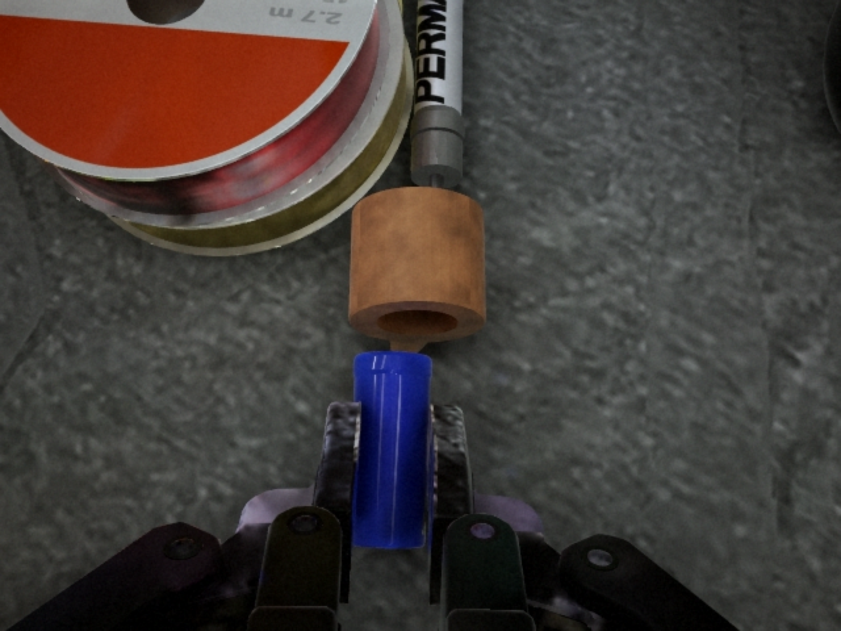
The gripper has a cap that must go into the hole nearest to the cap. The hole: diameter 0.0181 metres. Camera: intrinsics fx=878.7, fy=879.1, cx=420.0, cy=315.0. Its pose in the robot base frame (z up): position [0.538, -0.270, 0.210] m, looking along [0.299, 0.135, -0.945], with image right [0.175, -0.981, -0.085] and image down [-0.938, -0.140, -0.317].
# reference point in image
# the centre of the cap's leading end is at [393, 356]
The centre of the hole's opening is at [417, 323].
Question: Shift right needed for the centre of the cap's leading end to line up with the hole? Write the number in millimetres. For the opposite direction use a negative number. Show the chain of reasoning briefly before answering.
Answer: Leading end at [393, 356], hole at [417, 323]
Gap along the axis ≈ 7.1 mm
Pushed straight in, it lands at [393, 325]
Its miss has a component of 23.7 px left
Scale that way ≈ 4.52 px/mm
Offset = 23.7 / 4.52 = 5.2 mm
So: 5.2
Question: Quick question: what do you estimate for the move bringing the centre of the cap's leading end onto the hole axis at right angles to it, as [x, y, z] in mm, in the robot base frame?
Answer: [0.9, -5.3, 1.4]
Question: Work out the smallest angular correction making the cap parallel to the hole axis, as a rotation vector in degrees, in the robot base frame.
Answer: [-1, 7, 2]
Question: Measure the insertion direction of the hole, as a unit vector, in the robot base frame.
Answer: [0.99, 0.17, 0.00]
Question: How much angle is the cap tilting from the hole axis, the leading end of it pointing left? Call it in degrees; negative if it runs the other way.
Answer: -1
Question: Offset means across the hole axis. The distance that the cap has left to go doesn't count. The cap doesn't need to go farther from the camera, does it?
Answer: No, it doesn't.
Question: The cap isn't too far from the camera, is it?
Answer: Yes, it is.
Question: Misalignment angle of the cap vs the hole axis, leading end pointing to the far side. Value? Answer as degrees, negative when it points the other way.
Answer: -7
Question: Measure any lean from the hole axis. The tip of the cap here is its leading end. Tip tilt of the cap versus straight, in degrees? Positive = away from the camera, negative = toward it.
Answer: -7°
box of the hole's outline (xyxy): [376, 309, 458, 335]
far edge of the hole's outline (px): [416, 335]
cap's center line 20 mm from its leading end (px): [390, 448]
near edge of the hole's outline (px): [417, 309]
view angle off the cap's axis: 81°
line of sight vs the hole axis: 72°
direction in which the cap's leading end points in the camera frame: [0.02, -0.98, 0.20]
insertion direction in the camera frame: [0.00, -0.95, 0.32]
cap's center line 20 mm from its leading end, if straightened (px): [391, 447]
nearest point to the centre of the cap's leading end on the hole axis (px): [417, 354]
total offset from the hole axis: 5.6 mm
